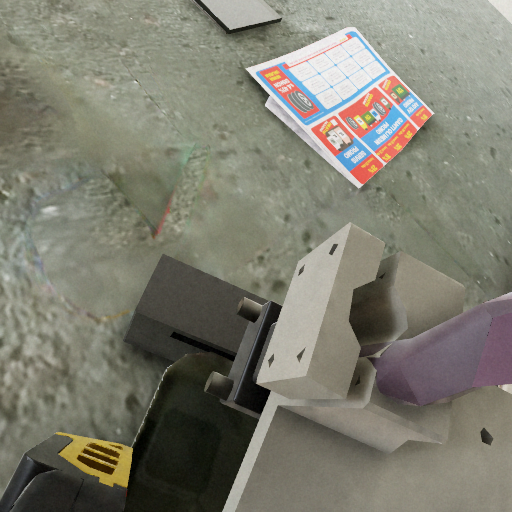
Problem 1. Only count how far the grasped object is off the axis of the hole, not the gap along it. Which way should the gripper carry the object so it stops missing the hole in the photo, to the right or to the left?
It should carry it to the left.
